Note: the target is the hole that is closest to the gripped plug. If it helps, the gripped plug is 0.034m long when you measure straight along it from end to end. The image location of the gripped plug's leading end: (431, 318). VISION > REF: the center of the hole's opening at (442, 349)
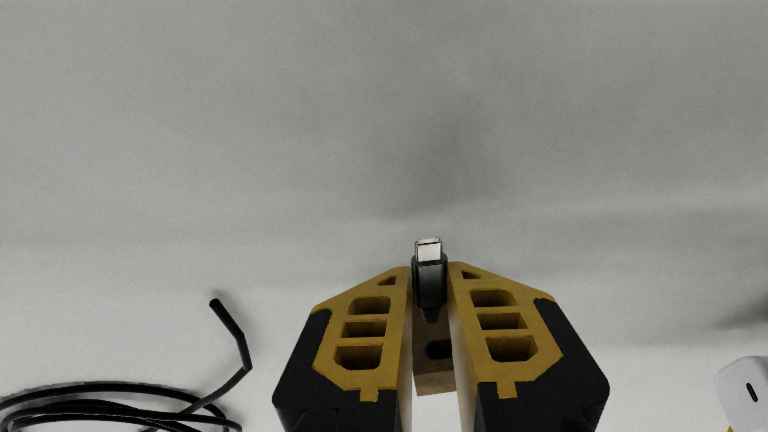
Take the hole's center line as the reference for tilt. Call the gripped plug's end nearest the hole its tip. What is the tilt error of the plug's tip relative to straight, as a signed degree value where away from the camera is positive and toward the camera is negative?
-16°
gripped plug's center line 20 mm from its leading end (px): (429, 275)
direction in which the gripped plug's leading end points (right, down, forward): [0.08, 0.80, 0.60]
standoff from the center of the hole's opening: 28.0 mm
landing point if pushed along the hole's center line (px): (434, 351)
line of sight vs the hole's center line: 22°

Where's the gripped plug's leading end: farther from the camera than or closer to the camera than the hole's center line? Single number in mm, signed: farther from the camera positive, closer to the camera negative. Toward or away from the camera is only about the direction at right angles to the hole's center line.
-0.6
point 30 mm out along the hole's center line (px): (440, 314)
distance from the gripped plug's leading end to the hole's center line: 3.0 mm
